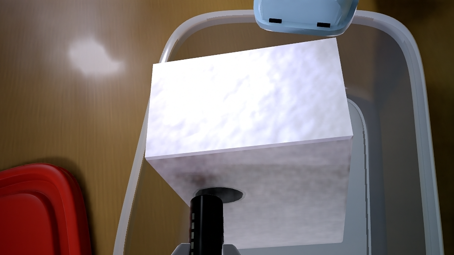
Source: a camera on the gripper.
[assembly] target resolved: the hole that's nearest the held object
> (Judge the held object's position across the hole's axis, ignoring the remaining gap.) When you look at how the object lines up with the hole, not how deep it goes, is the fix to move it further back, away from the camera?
Yes

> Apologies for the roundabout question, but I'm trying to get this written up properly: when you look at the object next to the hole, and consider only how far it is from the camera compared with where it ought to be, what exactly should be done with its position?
Move it farther from the camera

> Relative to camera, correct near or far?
Far

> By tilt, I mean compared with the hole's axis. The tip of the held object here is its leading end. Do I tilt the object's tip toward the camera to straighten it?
Yes.

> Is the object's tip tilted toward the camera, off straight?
No.

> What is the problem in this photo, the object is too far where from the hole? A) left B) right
A

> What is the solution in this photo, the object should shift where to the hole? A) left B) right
B

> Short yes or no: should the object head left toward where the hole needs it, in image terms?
No
